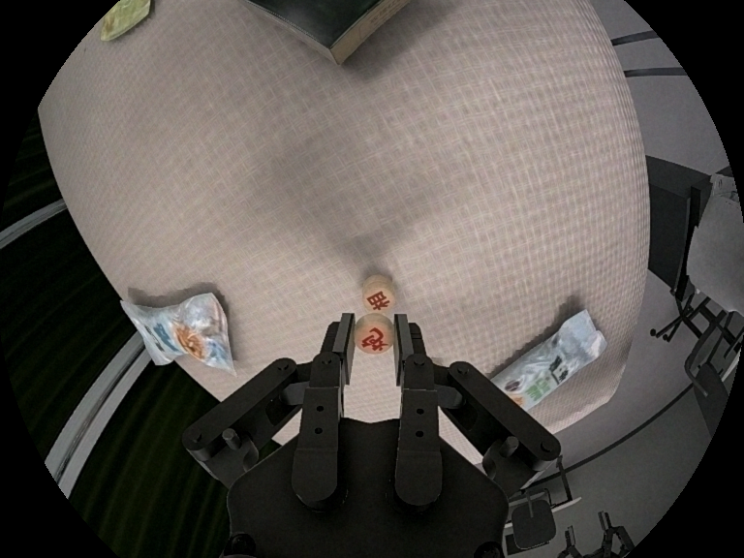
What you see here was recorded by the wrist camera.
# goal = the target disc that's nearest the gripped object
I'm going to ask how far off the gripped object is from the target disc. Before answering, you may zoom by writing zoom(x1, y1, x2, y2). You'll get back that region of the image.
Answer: zoom(340, 220, 460, 340)
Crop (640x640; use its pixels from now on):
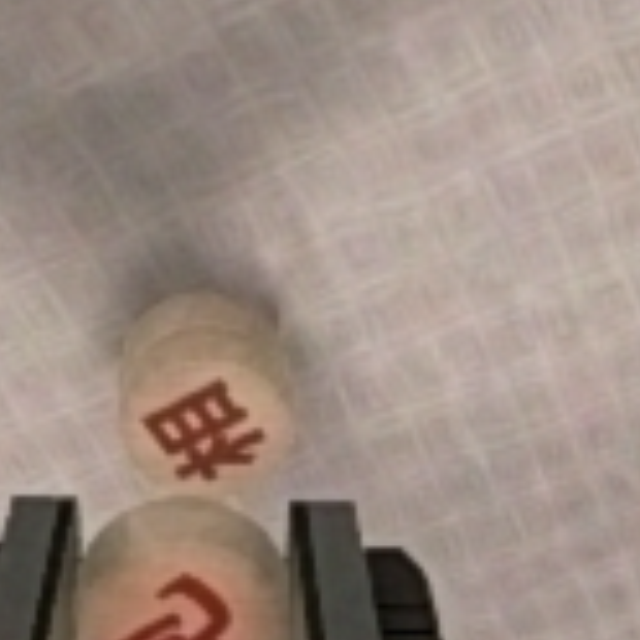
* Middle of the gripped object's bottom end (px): (183, 581)
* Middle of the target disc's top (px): (206, 436)
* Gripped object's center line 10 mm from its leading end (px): (181, 632)
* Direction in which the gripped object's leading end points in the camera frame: [0.03, -0.38, 0.92]
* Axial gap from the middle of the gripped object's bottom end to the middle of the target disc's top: 35.6 mm
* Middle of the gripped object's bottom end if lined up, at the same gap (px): (196, 614)
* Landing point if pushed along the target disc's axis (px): (195, 405)
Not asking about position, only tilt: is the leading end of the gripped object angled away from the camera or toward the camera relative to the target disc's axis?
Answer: Away
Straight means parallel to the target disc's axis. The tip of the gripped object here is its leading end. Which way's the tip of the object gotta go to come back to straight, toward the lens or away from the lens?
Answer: Toward
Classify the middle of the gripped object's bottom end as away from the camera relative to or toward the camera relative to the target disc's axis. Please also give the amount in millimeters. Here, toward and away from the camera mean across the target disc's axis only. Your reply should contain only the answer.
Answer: Toward, 5.0 mm
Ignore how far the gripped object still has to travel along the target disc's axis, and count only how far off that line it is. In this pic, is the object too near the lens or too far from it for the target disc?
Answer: Too near
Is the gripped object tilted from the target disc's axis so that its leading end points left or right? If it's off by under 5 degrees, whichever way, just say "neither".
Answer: neither
